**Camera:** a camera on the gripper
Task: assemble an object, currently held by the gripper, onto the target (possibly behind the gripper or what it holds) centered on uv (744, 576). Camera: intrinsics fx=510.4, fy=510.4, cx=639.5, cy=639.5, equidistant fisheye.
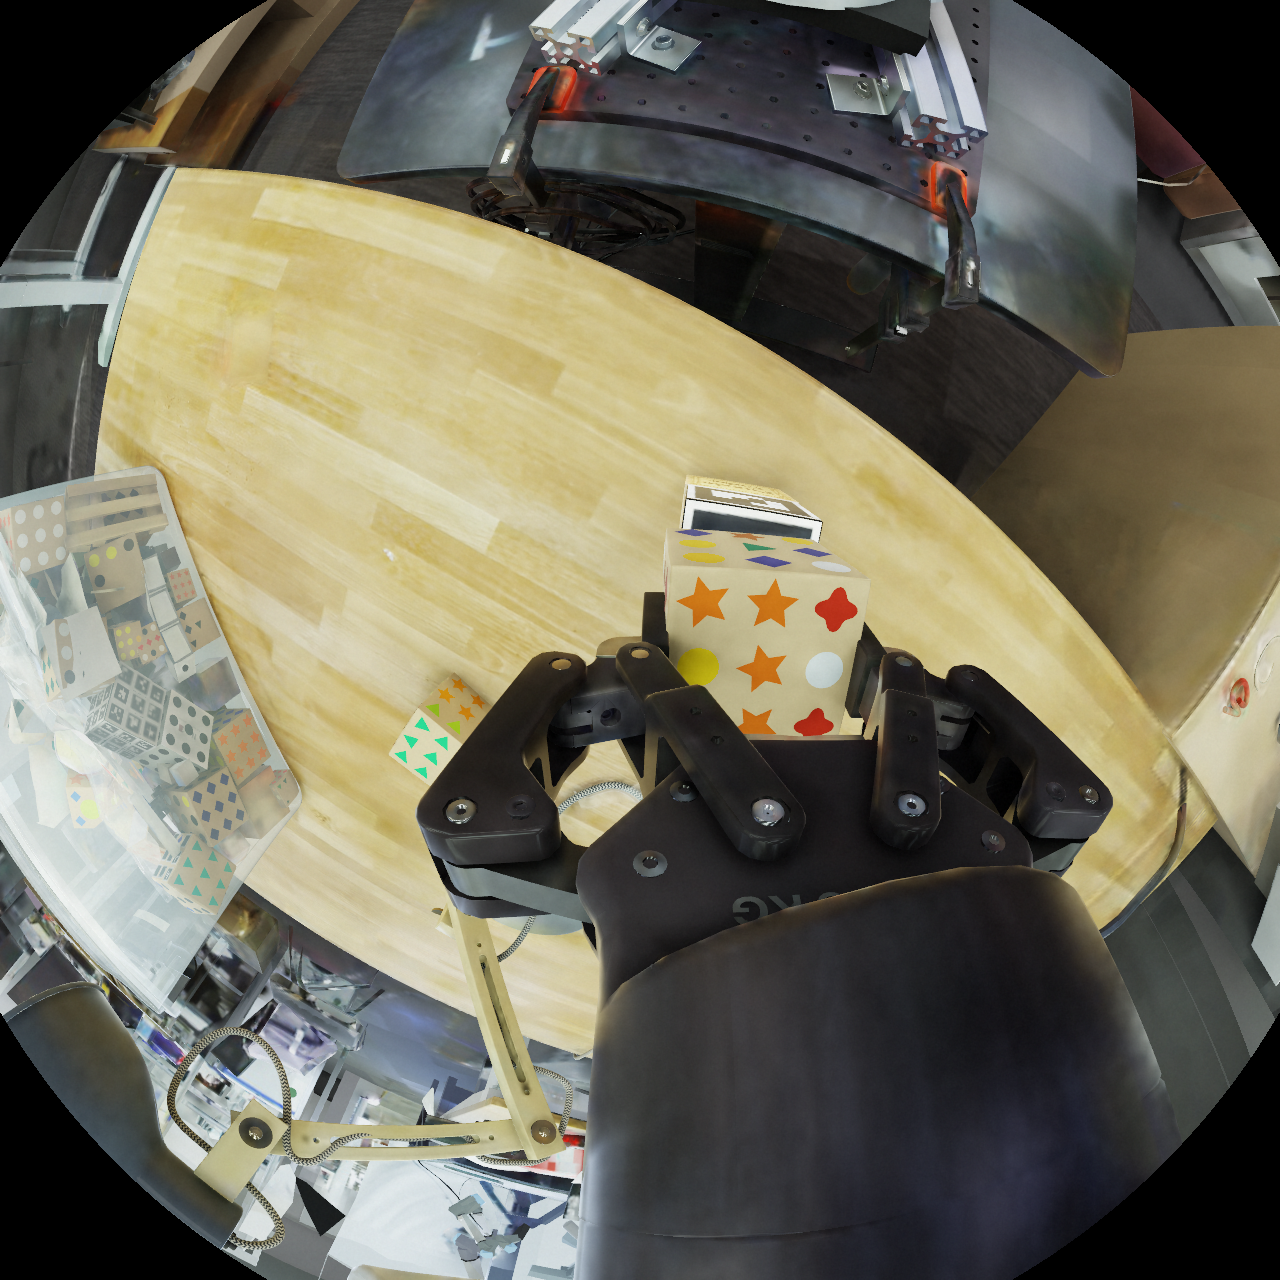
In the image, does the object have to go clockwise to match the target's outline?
Yes.
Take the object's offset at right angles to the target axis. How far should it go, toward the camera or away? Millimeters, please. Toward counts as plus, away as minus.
+7 mm
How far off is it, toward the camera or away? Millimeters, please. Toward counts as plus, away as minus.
-7 mm
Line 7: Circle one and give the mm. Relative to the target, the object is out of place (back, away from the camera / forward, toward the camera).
Back, away from the camera, 7 mm
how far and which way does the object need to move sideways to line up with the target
6 mm right
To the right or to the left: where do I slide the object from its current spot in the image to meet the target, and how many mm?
To the right, 6 mm
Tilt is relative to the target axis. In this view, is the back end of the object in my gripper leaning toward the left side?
No
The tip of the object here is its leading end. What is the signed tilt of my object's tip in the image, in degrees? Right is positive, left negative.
-4°
